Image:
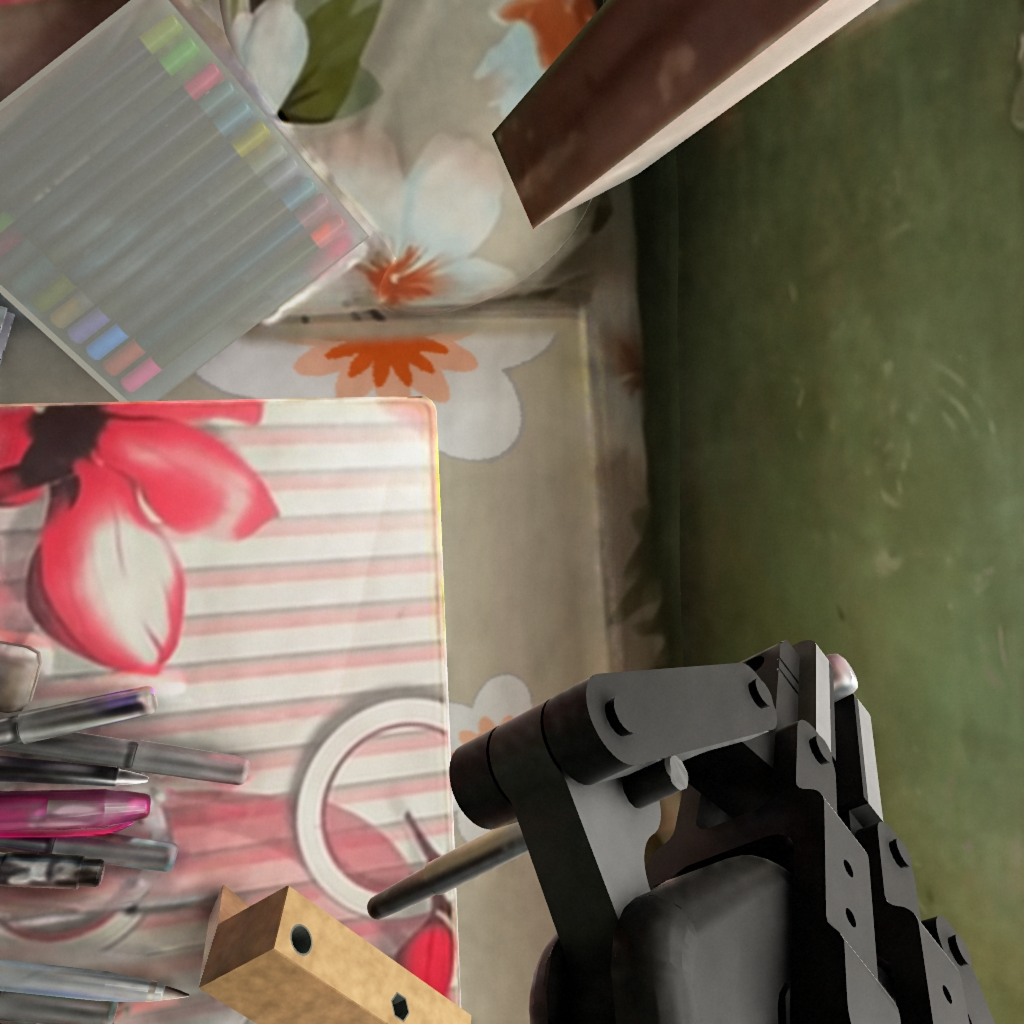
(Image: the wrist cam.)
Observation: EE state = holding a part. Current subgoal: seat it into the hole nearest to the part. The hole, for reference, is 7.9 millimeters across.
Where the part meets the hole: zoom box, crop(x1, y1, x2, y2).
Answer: crop(250, 834, 440, 1024)
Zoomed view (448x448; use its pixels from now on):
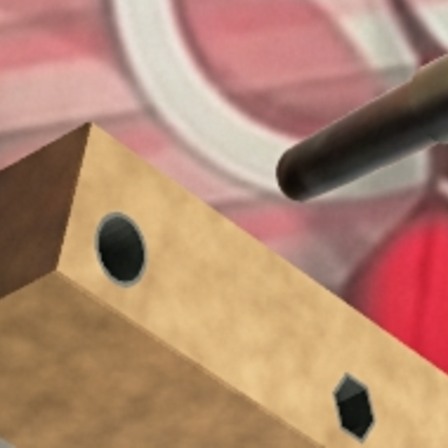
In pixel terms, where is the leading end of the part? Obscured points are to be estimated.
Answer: [290, 178]
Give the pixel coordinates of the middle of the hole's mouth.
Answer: [121, 249]
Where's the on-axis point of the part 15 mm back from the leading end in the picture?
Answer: [374, 136]
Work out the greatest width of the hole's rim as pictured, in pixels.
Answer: 66
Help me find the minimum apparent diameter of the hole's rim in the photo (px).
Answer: 43
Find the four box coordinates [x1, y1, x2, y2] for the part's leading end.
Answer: [271, 151, 310, 206]
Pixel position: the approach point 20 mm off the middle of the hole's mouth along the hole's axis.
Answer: [236, 188]
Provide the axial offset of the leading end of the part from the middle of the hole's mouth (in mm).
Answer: 26.1
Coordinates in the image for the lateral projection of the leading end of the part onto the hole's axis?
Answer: [272, 169]
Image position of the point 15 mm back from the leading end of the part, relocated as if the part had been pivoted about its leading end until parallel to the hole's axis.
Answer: [381, 130]
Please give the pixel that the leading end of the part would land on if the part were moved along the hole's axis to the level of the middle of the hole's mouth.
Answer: [139, 257]
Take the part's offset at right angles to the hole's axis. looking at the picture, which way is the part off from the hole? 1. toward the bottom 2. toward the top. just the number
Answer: 1
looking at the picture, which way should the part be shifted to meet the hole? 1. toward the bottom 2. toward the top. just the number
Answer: 2
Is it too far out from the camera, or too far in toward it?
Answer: Too far out from the camera, 2.6 mm.
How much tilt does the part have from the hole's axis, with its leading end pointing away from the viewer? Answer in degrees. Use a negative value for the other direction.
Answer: 7
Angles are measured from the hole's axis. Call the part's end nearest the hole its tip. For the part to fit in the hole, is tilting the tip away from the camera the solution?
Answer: No
